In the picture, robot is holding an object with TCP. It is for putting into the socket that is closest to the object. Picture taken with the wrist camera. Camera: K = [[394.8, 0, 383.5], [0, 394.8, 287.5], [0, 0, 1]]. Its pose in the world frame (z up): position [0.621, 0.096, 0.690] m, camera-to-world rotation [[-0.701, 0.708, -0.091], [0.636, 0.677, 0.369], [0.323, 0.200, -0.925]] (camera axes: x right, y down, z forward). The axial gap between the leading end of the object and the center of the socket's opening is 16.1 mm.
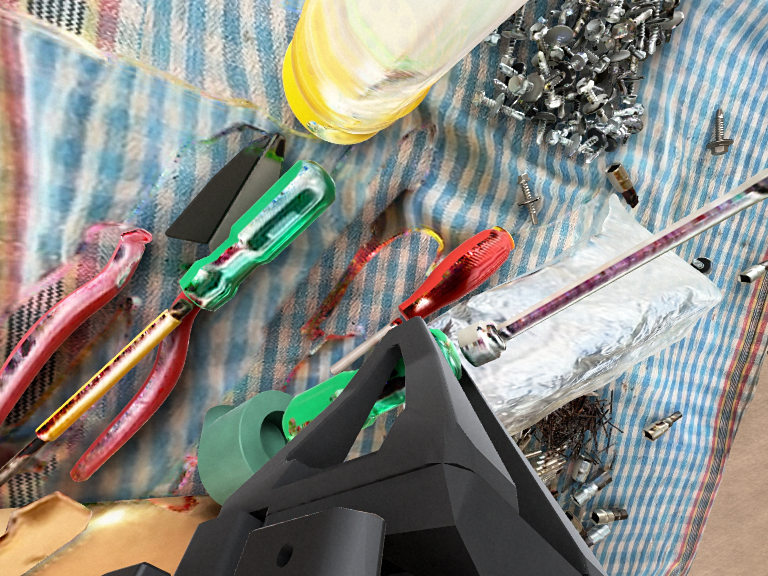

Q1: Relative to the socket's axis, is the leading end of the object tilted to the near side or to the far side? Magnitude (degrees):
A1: far side, 1.0°
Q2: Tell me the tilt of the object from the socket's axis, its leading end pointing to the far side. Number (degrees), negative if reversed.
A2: 1.0
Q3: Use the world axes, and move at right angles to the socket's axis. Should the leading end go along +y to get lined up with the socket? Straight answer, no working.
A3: yes
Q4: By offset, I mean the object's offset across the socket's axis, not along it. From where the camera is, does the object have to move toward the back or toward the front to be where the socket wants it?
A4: back
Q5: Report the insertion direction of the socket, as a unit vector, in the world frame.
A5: [0.85, 0.00, -0.53]
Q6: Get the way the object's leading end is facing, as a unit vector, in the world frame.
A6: [0.84, 0.02, -0.54]
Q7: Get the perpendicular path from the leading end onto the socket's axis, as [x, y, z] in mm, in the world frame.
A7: [-2.2, 3.8, -3.6]
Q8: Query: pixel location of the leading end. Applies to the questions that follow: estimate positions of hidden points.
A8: (298, 428)
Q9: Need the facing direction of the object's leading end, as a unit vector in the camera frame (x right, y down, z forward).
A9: [-0.75, 0.50, 0.43]
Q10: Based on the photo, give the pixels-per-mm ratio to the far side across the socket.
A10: 1.7
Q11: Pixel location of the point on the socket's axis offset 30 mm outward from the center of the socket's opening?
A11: (329, 413)
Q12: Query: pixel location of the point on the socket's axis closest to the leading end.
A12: (306, 424)
